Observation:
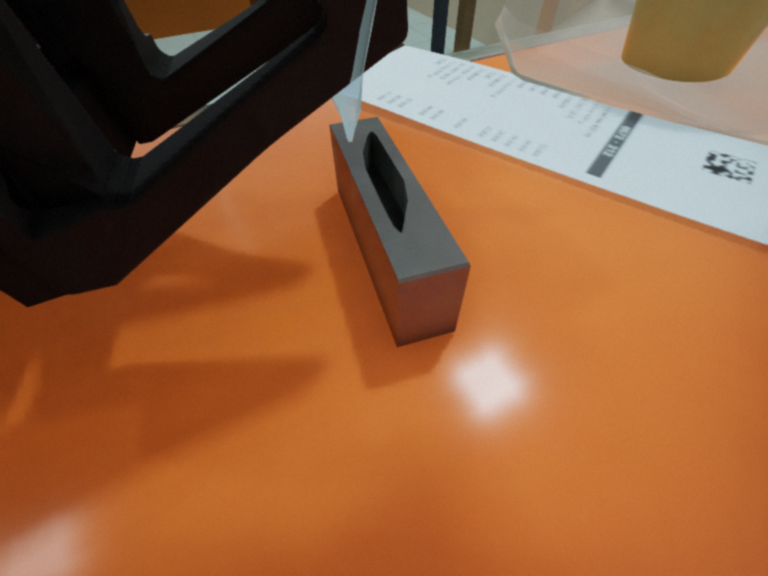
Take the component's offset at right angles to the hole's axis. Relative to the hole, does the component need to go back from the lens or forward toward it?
Forward toward the lens, 1.1 mm.

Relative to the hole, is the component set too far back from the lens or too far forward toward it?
Too far back from the lens, 1.1 mm.

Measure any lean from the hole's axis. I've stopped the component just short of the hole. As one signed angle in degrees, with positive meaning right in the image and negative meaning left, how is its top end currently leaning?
12°

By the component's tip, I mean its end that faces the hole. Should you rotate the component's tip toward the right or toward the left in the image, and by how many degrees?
Toward the right, 12°

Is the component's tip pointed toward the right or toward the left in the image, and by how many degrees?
Toward the left, 12°

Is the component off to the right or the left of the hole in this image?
The left

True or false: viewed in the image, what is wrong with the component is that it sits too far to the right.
False

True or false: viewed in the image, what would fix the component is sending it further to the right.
True
